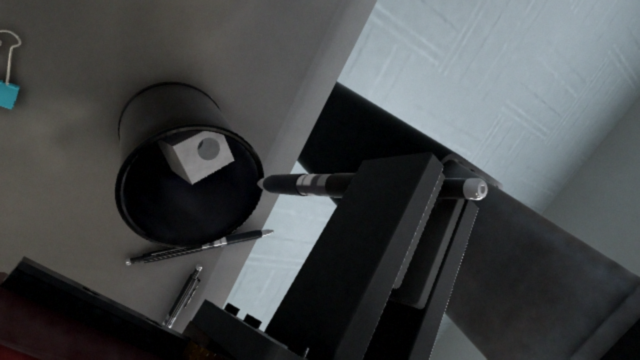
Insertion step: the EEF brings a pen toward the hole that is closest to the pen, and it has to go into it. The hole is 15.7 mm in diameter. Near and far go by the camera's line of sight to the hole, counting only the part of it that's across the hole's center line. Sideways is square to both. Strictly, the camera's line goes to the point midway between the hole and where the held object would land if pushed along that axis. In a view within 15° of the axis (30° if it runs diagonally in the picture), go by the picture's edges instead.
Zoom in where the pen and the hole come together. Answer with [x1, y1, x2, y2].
[150, 90, 310, 250]
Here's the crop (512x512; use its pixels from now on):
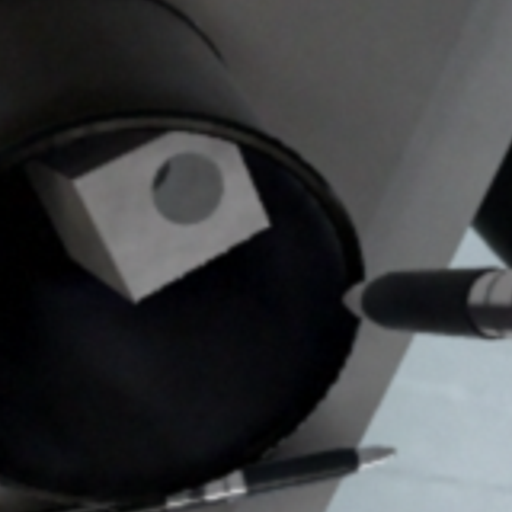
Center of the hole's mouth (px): (188, 188)
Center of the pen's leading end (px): (348, 299)
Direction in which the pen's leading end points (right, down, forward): [-0.56, 0.00, 0.83]
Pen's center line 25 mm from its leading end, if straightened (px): (424, 340)
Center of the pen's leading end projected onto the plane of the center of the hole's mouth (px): (225, 233)

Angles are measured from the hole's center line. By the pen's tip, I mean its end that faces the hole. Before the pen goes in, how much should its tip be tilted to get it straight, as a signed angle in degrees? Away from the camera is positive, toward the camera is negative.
-13.0°

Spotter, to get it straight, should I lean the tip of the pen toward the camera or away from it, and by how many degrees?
Toward the camera, 13.0°

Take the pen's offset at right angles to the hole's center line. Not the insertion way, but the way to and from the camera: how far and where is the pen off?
12.7 mm too far from the camera

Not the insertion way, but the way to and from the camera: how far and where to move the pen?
12.7 mm closer to the camera
